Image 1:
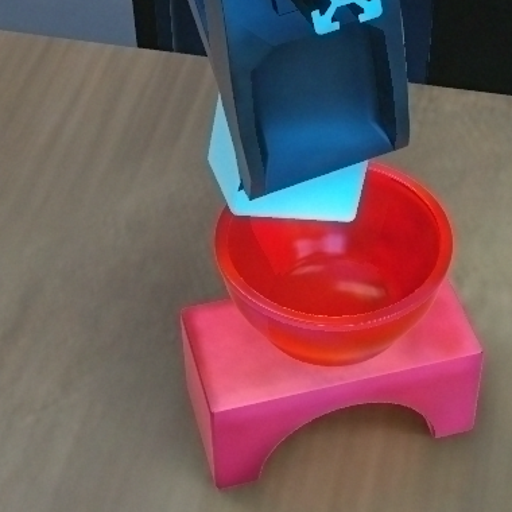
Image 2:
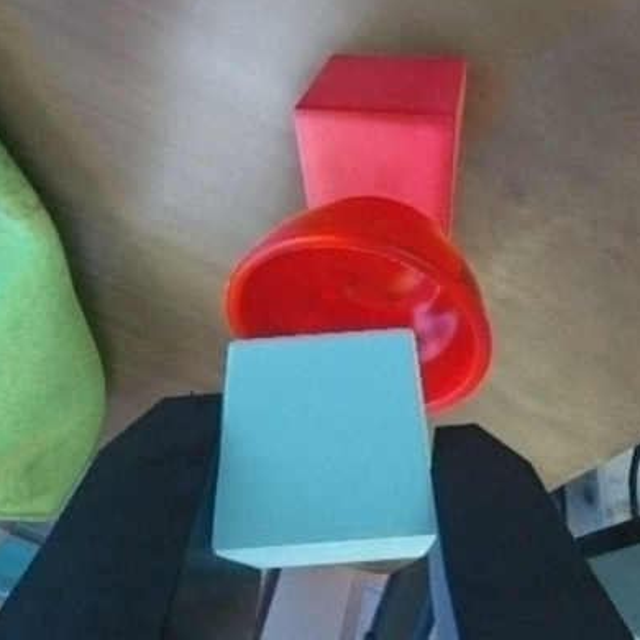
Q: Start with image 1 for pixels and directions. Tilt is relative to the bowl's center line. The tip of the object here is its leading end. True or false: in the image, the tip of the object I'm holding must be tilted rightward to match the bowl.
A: True
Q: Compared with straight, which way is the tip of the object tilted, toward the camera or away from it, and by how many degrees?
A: Toward the camera, 19°
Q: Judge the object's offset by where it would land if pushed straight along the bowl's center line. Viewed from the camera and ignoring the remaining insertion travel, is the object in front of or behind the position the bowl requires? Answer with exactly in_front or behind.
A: in_front
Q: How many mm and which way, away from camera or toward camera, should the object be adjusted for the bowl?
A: 2.3 mm away from the camera.
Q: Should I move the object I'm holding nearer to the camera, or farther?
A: I should move it farther.
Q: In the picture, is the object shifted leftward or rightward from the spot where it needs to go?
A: It's shifted leftward.
